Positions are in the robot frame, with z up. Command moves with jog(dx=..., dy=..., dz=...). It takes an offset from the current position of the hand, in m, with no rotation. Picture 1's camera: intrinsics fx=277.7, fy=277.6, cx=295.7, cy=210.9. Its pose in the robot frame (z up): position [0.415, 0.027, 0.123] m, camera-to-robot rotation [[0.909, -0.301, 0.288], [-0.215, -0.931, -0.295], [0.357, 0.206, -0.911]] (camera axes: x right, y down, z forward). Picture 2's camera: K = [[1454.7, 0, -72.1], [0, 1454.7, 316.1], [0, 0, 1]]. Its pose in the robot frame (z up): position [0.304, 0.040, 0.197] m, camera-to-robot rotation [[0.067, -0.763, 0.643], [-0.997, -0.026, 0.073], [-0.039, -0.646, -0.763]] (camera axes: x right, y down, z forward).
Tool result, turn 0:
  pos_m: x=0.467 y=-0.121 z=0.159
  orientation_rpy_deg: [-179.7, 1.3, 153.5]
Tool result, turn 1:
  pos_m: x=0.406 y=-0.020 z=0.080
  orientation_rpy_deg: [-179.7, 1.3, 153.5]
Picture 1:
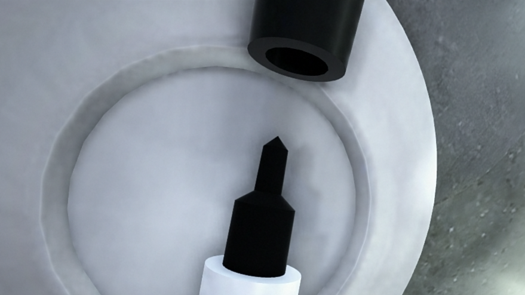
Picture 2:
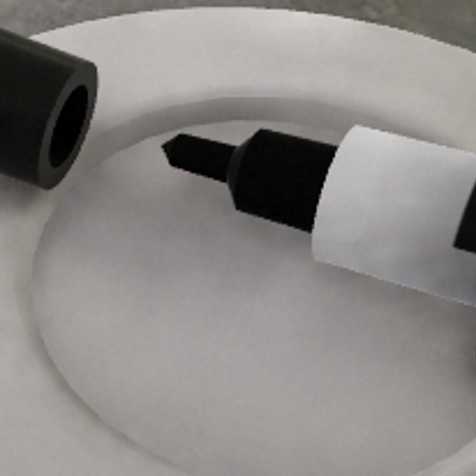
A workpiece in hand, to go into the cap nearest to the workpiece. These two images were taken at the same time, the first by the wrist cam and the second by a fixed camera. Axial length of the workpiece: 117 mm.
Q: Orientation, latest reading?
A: [-179.7, 1.3, 153.5]

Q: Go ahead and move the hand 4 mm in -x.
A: jog(dx=-0.004, dy=0.000, dz=0.000)
